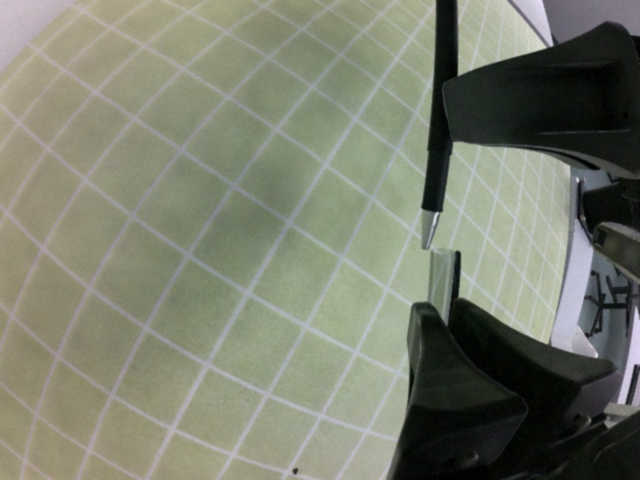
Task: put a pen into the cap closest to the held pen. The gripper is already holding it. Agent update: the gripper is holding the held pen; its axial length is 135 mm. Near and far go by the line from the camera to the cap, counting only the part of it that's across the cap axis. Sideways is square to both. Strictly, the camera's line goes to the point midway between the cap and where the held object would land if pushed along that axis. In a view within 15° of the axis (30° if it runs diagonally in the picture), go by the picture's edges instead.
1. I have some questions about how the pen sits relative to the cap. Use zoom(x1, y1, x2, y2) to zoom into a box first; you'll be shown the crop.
zoom(370, 170, 470, 270)
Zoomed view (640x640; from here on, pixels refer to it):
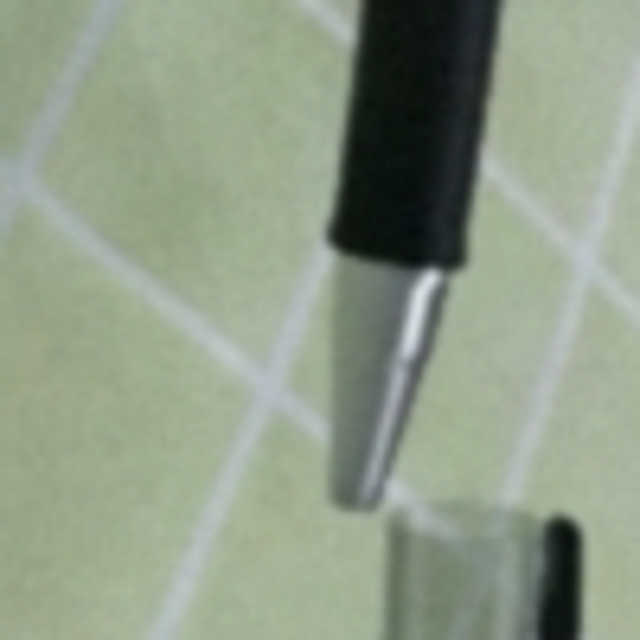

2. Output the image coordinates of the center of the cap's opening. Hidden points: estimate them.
(465, 519)

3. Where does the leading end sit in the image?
(351, 505)

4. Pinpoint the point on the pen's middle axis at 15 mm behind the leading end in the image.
(394, 261)

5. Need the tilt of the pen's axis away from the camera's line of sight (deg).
74

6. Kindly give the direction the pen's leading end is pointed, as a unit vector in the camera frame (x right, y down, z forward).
[-0.08, 0.95, 0.30]

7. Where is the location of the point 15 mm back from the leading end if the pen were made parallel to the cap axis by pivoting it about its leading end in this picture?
(359, 256)

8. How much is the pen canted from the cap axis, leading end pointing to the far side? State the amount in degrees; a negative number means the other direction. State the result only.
3

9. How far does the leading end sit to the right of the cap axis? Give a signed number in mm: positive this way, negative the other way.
-7.0

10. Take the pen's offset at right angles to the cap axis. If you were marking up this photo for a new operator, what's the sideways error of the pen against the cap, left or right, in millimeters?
Left, 7.0 mm

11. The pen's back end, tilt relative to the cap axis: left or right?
Right

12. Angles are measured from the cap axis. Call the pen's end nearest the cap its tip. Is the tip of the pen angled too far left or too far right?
Too far left
